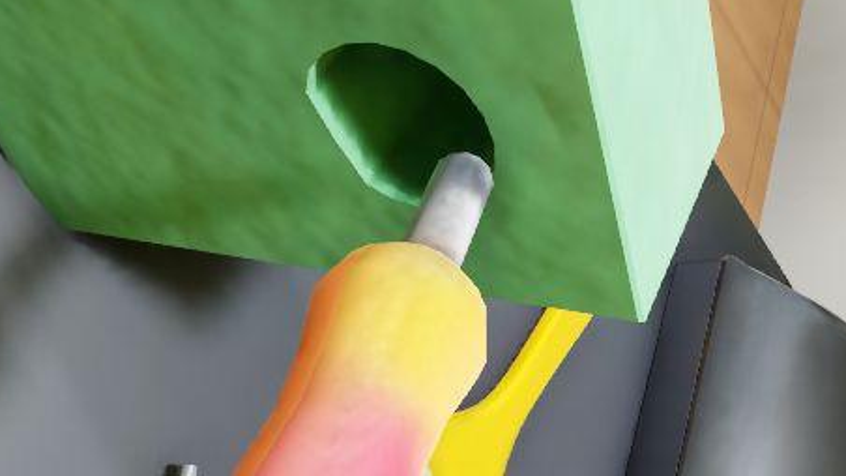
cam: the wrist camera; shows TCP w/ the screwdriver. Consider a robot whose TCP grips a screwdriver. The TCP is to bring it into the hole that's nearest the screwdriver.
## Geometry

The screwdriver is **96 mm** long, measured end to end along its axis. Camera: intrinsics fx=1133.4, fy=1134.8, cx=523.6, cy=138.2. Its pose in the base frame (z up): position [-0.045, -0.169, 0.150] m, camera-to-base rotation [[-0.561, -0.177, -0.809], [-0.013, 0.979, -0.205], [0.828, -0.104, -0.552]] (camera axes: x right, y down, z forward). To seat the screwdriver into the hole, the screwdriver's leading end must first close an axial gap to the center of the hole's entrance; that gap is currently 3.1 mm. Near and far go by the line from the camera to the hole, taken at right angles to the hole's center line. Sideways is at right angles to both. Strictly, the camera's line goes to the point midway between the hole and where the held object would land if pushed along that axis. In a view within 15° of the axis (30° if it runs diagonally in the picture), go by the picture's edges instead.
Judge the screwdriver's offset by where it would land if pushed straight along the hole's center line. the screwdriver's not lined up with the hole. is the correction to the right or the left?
to the left
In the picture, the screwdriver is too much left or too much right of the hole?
Too much right
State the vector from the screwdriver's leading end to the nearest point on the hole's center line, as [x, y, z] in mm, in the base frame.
[3.3, -2.9, -8.4]
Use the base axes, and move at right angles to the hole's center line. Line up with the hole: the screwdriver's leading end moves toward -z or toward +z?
-z
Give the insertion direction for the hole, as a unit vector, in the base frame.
[-0.66, -0.76, 0.00]
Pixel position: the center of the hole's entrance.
(398, 129)
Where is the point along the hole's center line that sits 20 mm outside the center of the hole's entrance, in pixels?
(302, 259)
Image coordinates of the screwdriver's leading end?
(466, 172)
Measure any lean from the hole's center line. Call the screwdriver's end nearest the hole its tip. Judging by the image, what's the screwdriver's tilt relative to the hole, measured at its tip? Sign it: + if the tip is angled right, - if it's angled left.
-6°
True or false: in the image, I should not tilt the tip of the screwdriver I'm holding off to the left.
True
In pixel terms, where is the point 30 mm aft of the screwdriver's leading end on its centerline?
(367, 398)
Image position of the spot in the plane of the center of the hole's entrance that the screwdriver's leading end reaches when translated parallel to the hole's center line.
(478, 153)
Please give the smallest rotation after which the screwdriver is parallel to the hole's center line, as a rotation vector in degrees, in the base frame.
[-7, 6, 0]
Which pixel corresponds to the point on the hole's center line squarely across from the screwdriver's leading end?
(384, 147)
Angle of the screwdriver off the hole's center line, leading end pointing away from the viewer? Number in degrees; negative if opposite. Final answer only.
8
